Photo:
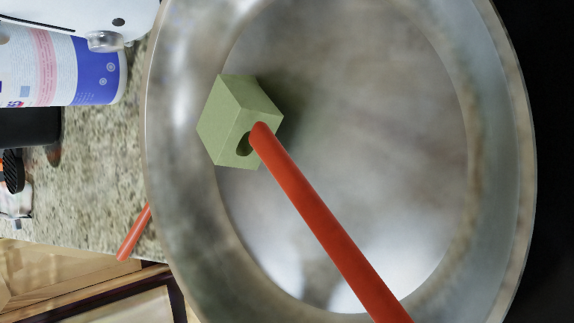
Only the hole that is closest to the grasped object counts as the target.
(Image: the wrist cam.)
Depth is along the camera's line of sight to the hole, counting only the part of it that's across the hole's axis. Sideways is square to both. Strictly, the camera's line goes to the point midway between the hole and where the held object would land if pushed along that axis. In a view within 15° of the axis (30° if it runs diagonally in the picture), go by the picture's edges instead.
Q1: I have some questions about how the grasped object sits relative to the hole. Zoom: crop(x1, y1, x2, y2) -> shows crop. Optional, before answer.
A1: crop(180, 40, 320, 180)
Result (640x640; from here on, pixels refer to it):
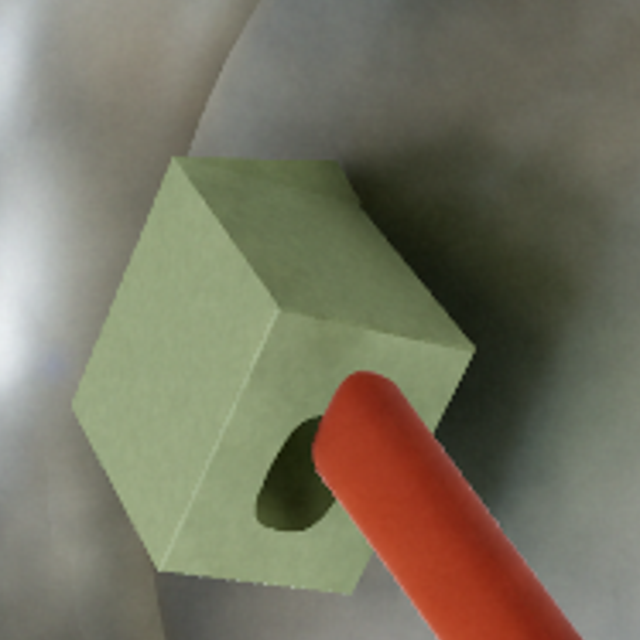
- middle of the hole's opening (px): (308, 474)
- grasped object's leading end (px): (341, 406)
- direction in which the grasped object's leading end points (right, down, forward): [-0.42, -0.57, 0.71]
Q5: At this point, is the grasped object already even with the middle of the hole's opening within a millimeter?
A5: no
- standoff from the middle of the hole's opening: 14.4 mm
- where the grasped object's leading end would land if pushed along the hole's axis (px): (303, 353)
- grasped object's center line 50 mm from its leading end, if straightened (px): (496, 627)
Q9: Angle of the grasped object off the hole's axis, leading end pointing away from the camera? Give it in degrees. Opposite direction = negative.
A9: 1
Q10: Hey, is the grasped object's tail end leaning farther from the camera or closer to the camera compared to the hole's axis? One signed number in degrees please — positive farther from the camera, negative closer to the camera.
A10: -1
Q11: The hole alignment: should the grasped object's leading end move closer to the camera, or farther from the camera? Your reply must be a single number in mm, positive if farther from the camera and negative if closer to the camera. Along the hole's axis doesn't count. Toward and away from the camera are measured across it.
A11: 19.8
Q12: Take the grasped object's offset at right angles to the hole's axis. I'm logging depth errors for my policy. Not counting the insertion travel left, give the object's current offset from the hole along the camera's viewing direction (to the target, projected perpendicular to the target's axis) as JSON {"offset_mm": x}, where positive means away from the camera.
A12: {"offset_mm": -19.8}
